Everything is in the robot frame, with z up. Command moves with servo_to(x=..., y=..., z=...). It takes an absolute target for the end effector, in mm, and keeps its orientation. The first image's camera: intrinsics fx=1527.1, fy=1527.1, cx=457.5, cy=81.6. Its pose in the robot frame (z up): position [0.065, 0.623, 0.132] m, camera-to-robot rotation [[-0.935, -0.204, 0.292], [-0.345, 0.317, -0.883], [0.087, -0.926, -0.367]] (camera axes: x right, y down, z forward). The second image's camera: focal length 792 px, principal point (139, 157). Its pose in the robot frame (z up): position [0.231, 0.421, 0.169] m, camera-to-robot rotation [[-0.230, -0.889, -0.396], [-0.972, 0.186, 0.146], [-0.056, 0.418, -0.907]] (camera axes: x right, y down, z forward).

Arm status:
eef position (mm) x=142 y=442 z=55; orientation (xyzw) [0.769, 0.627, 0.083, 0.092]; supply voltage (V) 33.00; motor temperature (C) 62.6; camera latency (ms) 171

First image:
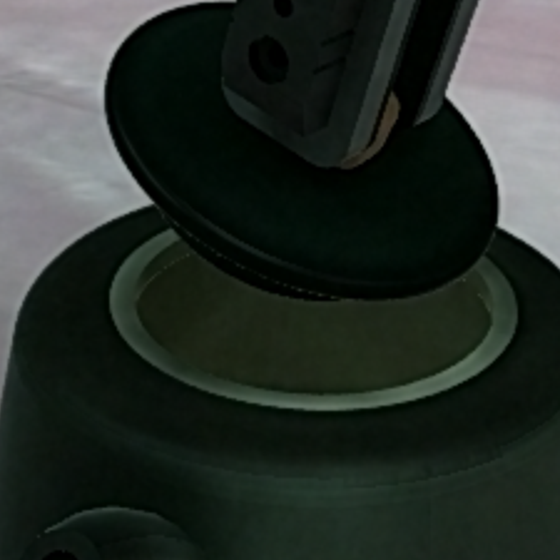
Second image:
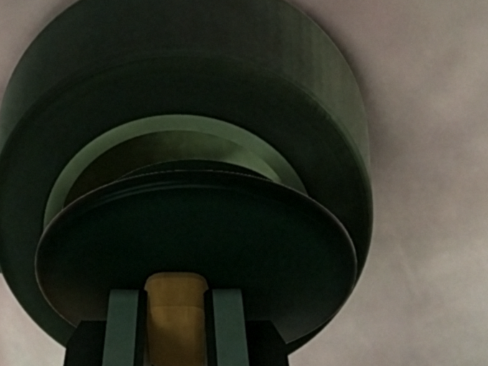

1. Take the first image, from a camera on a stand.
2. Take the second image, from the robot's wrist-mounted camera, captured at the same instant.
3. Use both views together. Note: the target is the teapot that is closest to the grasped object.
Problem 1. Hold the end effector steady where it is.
servo_to(x=142, y=442, z=55)

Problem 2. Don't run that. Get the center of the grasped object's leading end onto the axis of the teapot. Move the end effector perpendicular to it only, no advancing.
servo_to(x=133, y=447, z=55)
